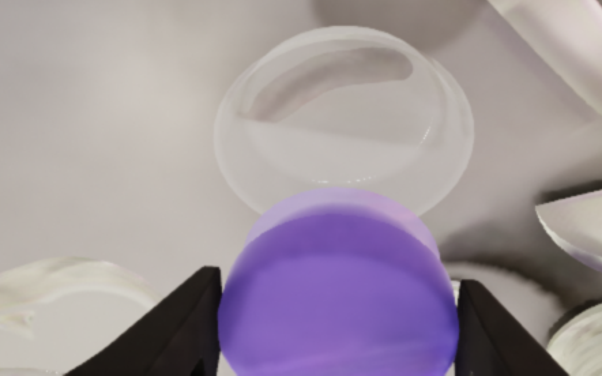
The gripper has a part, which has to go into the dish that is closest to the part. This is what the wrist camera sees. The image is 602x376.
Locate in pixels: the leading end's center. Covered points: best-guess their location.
[340, 267]

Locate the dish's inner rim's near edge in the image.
[339, 38]

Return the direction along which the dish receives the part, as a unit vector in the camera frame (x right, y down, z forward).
[-0.01, -0.59, 0.81]

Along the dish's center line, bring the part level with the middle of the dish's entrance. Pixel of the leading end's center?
[335, 147]

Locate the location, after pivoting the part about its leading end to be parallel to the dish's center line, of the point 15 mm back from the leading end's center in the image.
[342, 336]

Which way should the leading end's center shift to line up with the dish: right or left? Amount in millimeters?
right, 1.8 mm

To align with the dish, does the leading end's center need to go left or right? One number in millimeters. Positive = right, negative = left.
1.8

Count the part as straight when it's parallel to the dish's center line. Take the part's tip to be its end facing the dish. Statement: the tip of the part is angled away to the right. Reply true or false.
true

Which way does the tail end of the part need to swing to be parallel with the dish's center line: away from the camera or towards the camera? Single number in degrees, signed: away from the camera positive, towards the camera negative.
8
